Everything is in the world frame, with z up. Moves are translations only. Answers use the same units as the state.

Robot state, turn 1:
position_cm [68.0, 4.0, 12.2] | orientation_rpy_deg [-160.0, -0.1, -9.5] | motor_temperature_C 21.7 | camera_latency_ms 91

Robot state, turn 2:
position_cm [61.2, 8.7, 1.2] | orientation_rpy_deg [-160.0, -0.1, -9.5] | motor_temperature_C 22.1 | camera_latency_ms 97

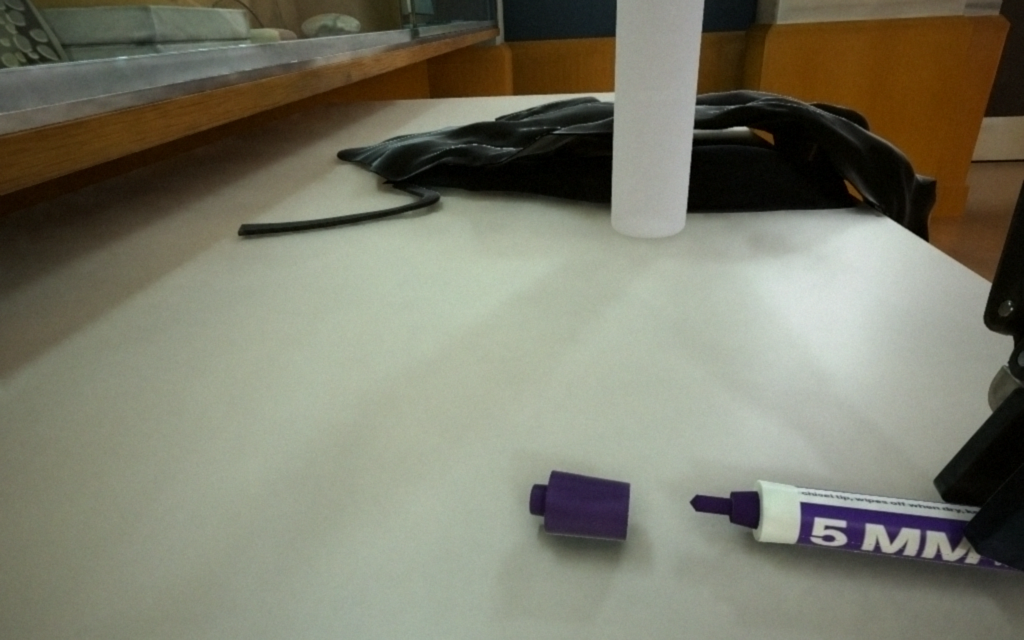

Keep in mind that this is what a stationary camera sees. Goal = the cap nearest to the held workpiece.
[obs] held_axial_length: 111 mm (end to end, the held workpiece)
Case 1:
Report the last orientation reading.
[-160.0, -0.1, -9.5]

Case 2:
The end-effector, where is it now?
[61.2, 8.7, 1.2]

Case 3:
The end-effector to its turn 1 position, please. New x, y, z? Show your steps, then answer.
Now at [61.2, 8.7, 1.2]
Move by [6.8, -4.7, 11.0]
x: 61.2 + 6.8 = 68.0
y: 8.7 - 4.7 = 4.0
z: 1.2 + 11.0 = 12.2
So: [68.0, 4.0, 12.2]
